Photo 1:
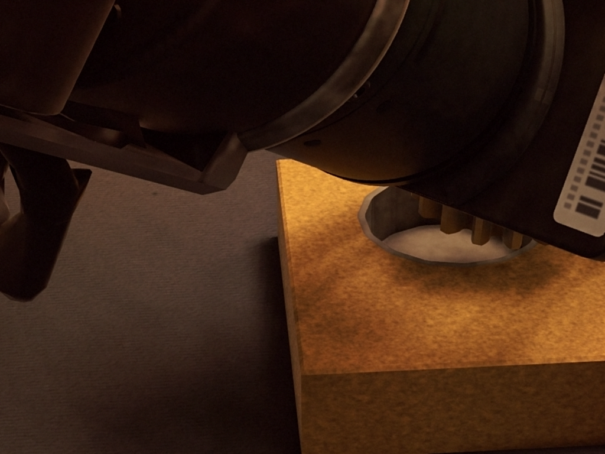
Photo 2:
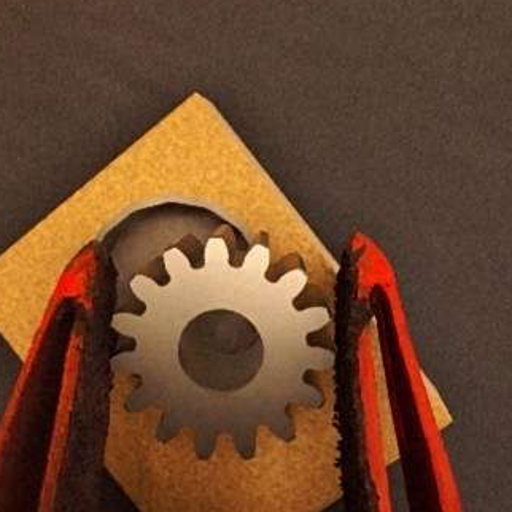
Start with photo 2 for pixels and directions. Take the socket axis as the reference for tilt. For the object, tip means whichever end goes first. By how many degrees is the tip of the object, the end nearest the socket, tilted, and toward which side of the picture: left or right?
4° to the left
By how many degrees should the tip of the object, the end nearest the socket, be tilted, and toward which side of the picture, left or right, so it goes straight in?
4° to the right
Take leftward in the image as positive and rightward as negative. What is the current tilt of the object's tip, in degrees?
4°
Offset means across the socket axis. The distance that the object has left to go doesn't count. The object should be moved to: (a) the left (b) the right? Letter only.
a
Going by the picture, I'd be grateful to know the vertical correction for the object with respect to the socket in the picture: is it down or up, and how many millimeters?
Up, 3.7 mm
